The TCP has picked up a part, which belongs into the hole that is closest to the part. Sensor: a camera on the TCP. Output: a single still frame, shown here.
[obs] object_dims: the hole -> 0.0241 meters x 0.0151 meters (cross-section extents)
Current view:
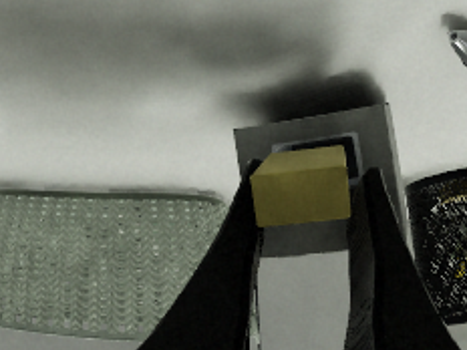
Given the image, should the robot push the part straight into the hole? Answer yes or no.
No. Swing the part's back end 9° left and 5° up in the image, pivoting on its leading end. Roll it 3° counterclockwise, as seen from its back end. Then push it straight in.
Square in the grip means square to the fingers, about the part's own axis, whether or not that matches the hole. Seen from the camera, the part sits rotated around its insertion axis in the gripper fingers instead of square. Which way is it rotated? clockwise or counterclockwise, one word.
counterclockwise
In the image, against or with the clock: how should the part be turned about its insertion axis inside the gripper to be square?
with the clock
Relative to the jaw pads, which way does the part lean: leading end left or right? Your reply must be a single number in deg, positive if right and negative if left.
5
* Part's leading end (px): (308, 170)
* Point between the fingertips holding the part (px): (308, 186)
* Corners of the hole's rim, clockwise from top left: (275, 147), (352, 135), (360, 184), (283, 194)
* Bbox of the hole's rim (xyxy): [275, 135, 360, 194]
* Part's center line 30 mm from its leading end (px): (301, 195)
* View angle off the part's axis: 12°
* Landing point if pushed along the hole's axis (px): (315, 166)
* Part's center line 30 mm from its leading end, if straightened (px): (280, 183)
